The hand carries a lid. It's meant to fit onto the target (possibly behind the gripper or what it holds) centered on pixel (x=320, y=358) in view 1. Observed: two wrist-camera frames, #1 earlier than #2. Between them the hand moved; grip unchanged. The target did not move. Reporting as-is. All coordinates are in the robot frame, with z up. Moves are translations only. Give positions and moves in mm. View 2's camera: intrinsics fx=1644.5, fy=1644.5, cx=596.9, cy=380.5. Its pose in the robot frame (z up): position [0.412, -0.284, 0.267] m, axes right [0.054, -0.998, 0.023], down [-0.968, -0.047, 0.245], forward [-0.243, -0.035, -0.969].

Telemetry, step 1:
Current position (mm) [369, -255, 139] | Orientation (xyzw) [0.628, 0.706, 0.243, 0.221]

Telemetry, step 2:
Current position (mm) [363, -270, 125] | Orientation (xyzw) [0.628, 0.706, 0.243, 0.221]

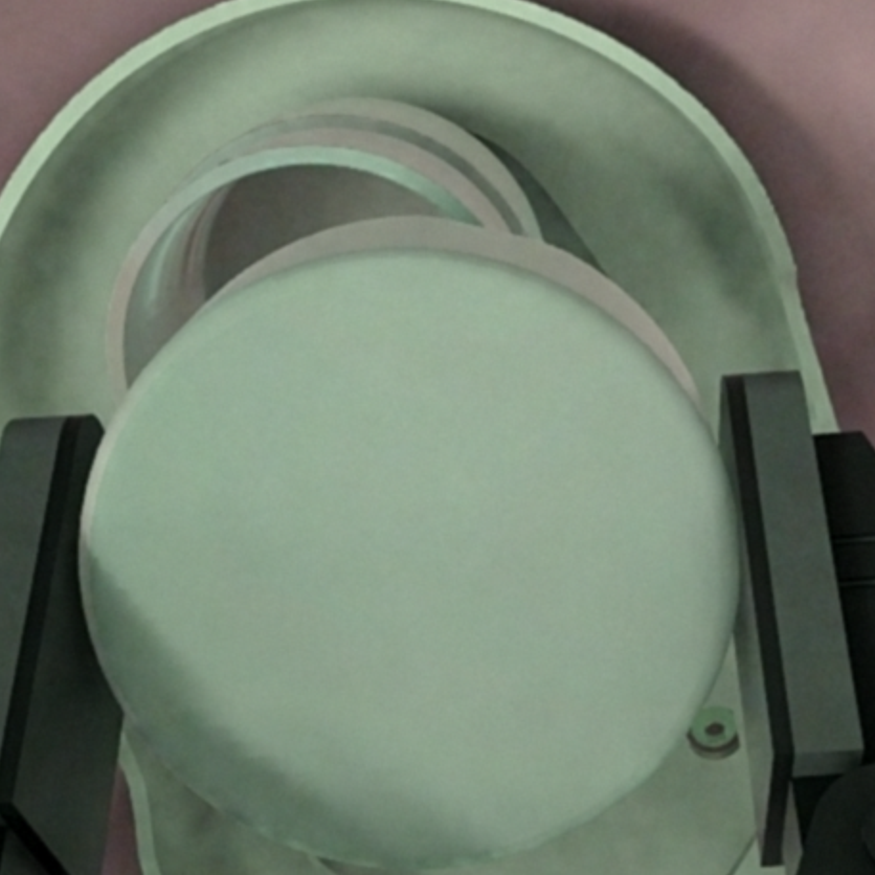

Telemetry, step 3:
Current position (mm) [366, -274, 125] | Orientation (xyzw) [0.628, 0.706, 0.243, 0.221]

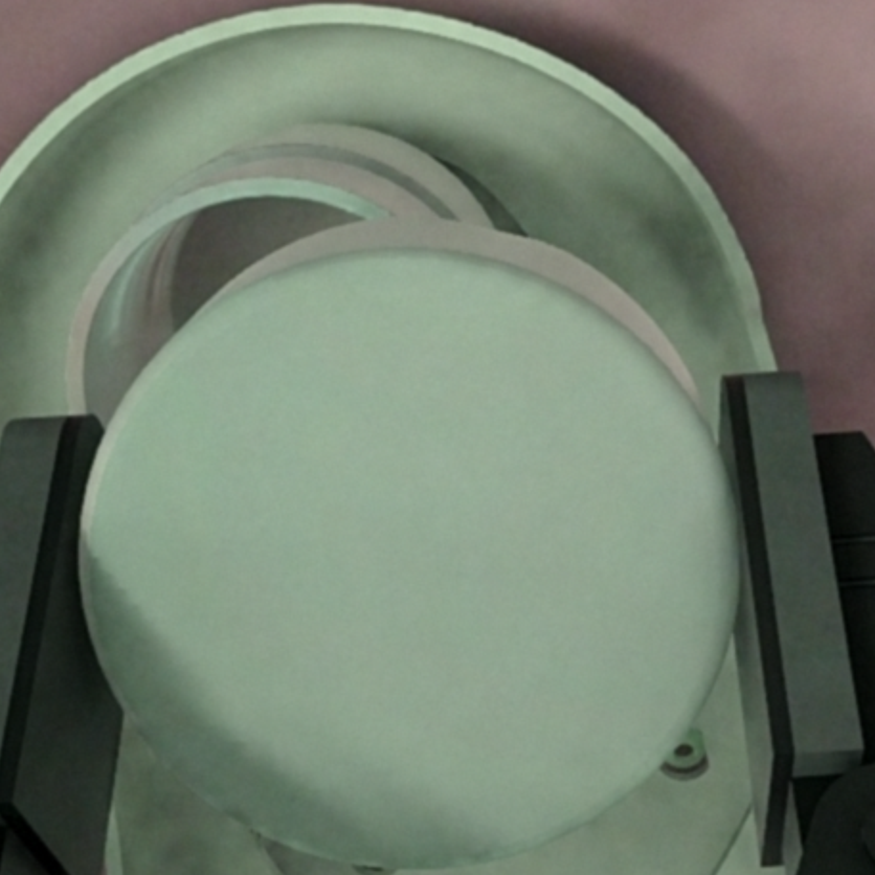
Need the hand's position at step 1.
[369, -255, 139]
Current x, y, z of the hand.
[366, -274, 125]
